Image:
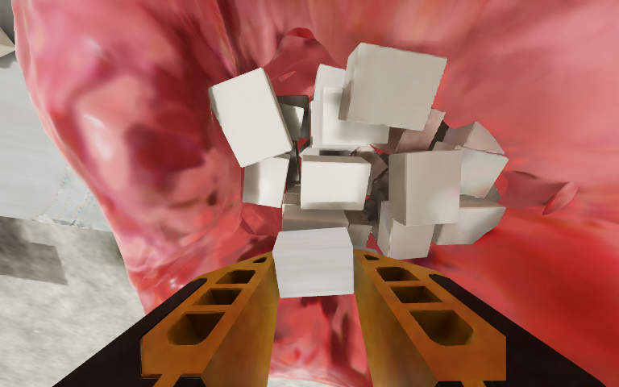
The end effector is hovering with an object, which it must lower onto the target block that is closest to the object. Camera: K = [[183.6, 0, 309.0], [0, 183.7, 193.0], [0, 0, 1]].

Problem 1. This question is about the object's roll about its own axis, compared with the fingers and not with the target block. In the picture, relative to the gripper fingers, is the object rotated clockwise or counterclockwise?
It's rotated counterclockwise.
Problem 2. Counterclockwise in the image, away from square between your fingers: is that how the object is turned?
Yes
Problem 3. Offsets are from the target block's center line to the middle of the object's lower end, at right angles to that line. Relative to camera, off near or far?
Far
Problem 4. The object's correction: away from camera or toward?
Toward the camera.
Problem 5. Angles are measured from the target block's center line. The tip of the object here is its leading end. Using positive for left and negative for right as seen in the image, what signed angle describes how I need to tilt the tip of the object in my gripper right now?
4°
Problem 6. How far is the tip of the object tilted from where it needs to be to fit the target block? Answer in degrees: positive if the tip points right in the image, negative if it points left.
+4°
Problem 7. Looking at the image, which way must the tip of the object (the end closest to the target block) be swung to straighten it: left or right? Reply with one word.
left
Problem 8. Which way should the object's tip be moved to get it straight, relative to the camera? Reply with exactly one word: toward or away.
toward
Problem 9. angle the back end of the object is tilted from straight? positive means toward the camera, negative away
+5°
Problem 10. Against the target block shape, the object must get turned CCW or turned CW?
CW
